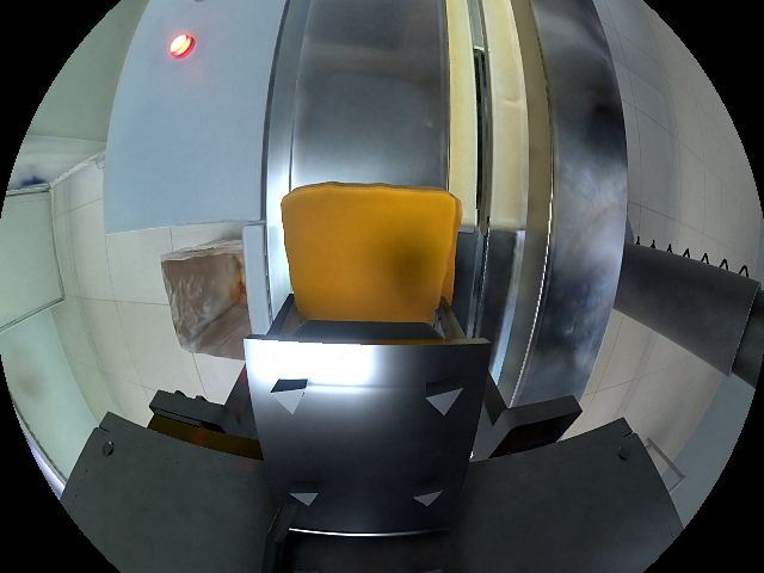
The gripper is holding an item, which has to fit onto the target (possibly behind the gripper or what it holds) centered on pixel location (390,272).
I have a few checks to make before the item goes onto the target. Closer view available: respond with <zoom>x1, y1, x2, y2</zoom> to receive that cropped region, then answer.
<zoom>220, 60, 540, 380</zoom>
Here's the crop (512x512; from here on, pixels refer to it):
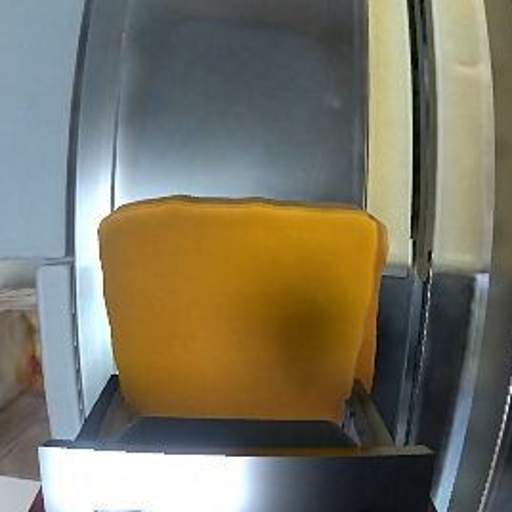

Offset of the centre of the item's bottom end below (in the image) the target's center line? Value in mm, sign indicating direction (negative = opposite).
-6.2

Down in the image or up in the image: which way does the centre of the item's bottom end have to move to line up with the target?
down

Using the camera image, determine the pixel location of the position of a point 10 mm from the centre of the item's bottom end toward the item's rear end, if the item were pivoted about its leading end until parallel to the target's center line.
(234, 344)

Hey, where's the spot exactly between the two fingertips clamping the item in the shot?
(235, 394)

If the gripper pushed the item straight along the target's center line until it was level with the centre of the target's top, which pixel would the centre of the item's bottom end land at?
(236, 323)

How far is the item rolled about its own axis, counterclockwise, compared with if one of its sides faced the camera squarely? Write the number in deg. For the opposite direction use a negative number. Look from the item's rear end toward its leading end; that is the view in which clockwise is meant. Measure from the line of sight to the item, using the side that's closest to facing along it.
0

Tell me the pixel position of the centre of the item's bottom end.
(235, 336)

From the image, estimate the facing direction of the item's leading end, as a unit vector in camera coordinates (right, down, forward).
[-0.04, -0.51, 0.86]

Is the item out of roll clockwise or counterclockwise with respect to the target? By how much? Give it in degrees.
counterclockwise, 1 deg

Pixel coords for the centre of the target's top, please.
(273, 341)

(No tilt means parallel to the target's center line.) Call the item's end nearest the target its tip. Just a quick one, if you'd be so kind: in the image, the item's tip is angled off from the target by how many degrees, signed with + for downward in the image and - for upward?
-15°

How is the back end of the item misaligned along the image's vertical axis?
Tilted down
